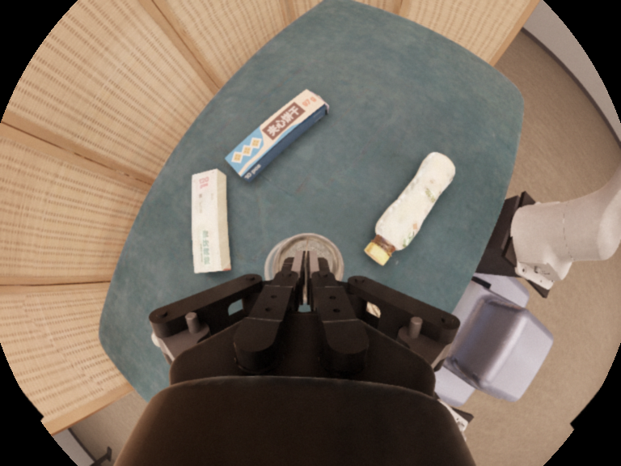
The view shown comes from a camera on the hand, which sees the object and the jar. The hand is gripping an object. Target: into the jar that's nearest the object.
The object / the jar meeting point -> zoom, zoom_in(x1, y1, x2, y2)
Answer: zoom_in(210, 160, 390, 340)
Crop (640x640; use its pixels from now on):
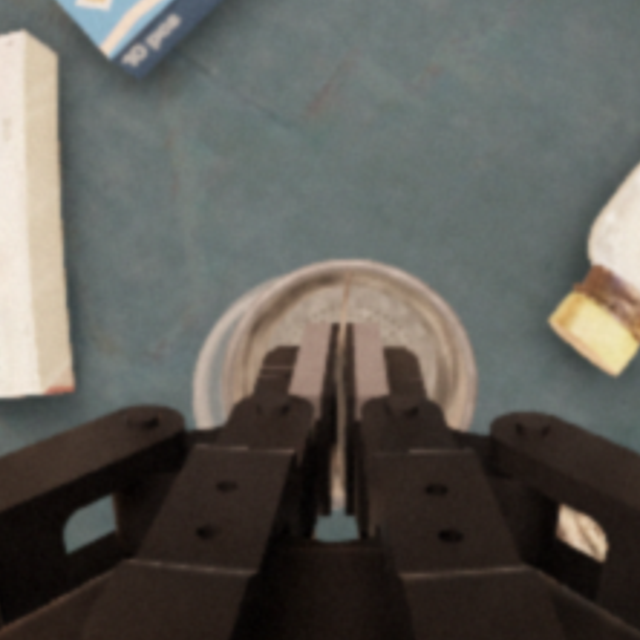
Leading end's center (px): (349, 373)
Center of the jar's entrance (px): (300, 397)
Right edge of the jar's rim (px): (406, 398)
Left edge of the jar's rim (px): (199, 395)
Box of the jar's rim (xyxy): [200, 293, 405, 500]
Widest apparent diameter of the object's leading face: 196 px
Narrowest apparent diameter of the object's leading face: 190 px
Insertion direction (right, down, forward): [0.10, 0.09, 0.99]
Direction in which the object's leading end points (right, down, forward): [-0.01, -0.07, 1.00]
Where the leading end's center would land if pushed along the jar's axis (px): (361, 368)

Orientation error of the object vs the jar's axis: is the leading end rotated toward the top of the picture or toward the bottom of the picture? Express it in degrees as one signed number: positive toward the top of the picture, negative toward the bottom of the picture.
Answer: 9

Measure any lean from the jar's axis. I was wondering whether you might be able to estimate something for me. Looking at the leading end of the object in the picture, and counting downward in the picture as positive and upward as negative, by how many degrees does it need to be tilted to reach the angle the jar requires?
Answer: +9°

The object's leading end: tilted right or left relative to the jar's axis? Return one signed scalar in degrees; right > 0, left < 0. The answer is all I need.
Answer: -6

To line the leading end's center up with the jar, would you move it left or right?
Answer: Left

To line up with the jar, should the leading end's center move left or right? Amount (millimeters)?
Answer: 16 mm left

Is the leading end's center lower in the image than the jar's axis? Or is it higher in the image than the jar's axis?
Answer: Higher
